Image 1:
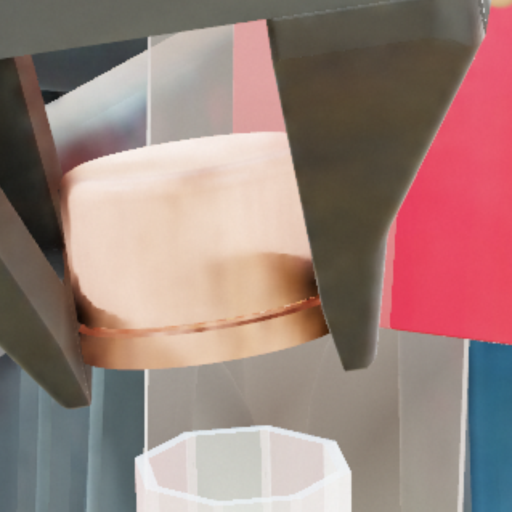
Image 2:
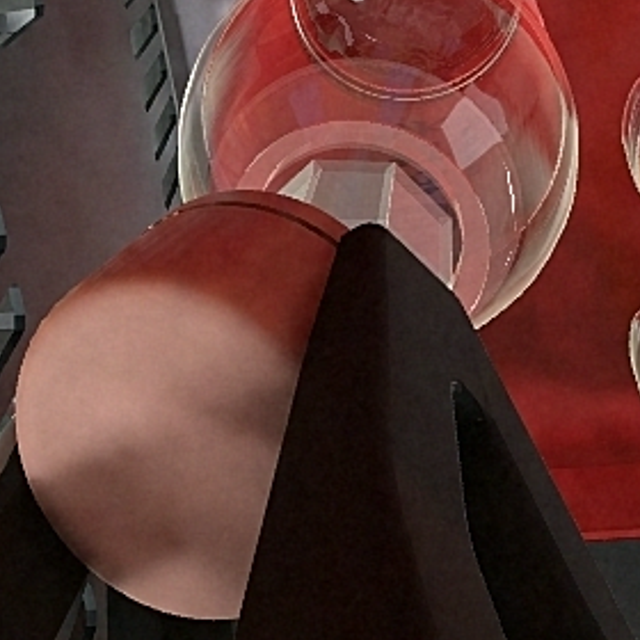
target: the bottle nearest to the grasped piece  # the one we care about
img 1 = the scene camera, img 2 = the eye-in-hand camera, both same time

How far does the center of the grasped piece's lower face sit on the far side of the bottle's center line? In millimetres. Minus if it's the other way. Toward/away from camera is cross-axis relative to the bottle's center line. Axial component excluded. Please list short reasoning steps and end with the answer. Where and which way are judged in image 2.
Image 2: leading end at [261, 343], bottle at [340, 320]
Image 1: leading end at [213, 337], bottle at [242, 464]
Let g be the gap along the axis, d the offset away from image 2's camera, and s the offset to the right in image 2
s ≈ -7.0 mm
In image 2 it looks 3.6 mm out along the axis: 0.47 g + 0.88 d + 0.05 s = 3.6
In image 1 it looks 14.1 mm out along the axis: 0.93 g - 0.23 d - 0.28 s = 14.1
Solving: g = 12.5 mm, d = -2.2 mm
Answer: -2.2
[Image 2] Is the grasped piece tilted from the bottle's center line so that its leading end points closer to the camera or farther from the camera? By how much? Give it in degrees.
farther, 1°
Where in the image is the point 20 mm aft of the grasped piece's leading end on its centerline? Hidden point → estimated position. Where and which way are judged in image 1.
[186, 159]
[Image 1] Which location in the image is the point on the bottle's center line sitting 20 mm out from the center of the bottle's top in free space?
[236, 292]
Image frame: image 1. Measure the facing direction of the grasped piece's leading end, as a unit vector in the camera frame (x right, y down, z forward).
[0.15, 0.97, 0.21]
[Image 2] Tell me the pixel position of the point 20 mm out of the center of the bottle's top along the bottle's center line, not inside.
[319, 430]
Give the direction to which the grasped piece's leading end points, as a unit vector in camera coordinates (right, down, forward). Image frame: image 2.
[0.34, -0.17, 0.92]
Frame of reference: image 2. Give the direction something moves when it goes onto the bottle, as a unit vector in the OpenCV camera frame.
[0.16, -0.23, 0.96]
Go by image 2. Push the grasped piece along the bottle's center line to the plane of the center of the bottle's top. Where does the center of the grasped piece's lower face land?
[280, 283]
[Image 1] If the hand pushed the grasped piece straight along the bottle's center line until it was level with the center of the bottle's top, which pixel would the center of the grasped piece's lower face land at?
[216, 443]
